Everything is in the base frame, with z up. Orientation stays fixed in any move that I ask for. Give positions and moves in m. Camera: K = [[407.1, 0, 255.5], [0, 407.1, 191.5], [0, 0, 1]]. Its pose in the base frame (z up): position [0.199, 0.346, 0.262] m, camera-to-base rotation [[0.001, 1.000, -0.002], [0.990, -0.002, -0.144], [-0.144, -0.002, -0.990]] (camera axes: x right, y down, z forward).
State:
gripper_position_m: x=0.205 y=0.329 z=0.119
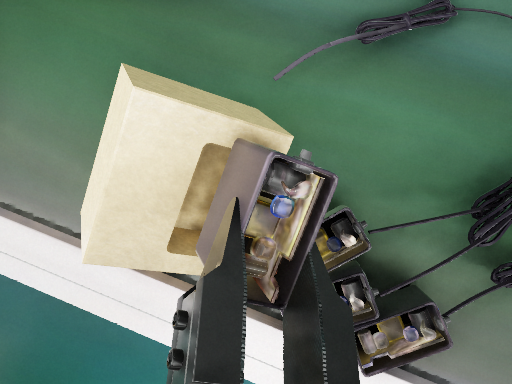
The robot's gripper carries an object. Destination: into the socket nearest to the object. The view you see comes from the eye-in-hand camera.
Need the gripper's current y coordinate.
0.329 m

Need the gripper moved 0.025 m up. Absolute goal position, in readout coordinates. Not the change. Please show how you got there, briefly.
Now at x=0.205 y=0.329 z=0.119
Move by x=0.000 y=0.000 z=0.025
x: 0.205 + 0.000 = 0.205
y: 0.329 + 0.000 = 0.329
z: 0.119 + 0.025 = 0.144
Answer: x=0.205 y=0.329 z=0.144

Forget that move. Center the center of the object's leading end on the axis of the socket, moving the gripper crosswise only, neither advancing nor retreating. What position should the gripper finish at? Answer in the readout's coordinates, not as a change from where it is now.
x=0.210 y=0.321 z=0.121
